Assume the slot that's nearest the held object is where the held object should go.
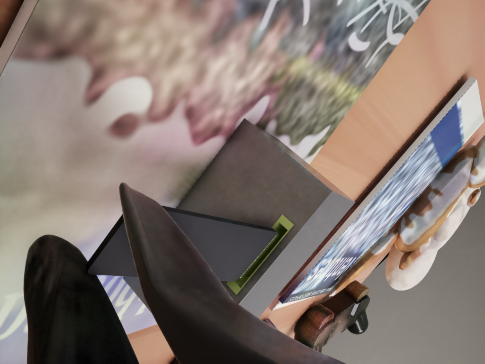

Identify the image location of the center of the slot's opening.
(259, 254)
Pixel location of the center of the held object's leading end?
(256, 255)
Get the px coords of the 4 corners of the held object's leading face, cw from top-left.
(275, 228), (278, 232), (237, 281), (234, 277)
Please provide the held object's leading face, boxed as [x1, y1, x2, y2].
[234, 228, 278, 281]
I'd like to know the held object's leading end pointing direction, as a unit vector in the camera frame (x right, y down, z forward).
[0.61, 0.19, 0.77]
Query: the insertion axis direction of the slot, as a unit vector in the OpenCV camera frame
[0.42, 0.14, 0.90]
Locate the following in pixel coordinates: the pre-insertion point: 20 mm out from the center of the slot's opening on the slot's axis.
(236, 254)
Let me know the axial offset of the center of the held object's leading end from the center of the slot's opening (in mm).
2.7
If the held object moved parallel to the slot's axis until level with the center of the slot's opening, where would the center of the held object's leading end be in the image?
(258, 255)
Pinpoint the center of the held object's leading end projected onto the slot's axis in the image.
(256, 254)
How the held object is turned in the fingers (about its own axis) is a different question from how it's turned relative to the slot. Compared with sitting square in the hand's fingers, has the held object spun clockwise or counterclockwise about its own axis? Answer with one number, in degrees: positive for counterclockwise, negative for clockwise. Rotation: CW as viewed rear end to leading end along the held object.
1.2
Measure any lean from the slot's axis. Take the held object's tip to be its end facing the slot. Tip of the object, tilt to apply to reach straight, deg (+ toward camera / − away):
-13.2°
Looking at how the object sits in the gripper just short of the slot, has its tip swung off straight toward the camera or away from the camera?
Its tip has swung 13.2° toward the camera.
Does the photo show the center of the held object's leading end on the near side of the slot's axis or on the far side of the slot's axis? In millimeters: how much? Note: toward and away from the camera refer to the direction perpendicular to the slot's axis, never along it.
0.1 mm to the far side
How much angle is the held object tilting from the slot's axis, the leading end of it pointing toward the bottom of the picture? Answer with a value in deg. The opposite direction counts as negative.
3.7
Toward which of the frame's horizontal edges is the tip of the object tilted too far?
Toward the bottom edge
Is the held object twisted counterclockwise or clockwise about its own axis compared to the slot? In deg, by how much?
3.8° clockwise
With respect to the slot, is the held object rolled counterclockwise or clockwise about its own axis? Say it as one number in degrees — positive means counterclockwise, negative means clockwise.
-3.8
